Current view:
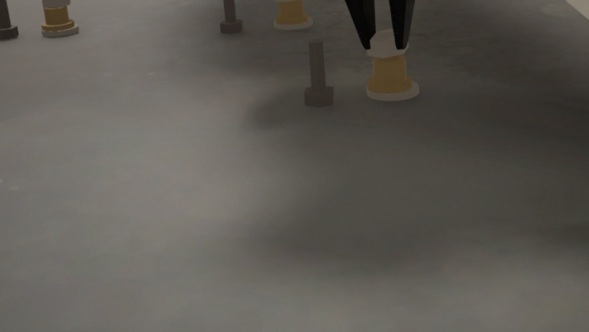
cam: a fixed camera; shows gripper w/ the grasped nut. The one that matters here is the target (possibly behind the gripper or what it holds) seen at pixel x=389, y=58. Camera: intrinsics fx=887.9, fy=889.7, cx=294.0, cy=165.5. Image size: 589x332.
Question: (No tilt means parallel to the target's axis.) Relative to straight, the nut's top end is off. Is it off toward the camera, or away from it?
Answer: toward
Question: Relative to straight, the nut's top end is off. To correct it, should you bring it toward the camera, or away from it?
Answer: away
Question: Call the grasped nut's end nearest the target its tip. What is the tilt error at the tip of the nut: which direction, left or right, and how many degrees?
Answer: Right, 4.7°
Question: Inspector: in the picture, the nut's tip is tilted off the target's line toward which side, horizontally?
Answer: Right
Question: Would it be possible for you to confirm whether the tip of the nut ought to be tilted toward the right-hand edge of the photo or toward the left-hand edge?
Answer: It ought to be tilted toward the left-hand edge.
